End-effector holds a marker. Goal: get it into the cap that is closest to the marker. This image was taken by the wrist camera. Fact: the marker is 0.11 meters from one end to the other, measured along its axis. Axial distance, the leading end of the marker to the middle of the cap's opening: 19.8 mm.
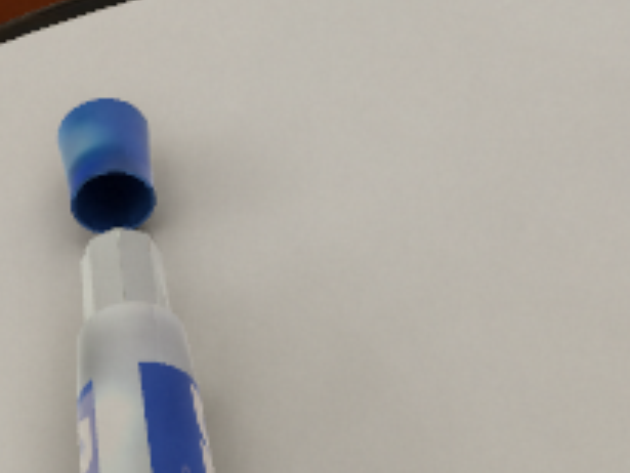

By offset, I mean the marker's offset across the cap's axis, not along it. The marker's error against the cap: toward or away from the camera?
Toward

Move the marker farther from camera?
Yes

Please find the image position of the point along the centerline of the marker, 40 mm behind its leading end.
[144, 457]

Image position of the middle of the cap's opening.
[113, 203]

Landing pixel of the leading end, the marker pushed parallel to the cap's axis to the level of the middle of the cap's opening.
[110, 186]

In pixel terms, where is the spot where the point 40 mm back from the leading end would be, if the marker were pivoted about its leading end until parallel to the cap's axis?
[150, 463]

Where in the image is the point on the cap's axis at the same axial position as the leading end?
[123, 275]

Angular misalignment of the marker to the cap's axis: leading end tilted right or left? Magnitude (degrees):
right, 1.0°

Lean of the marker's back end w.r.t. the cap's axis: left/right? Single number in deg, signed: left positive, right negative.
+1.0
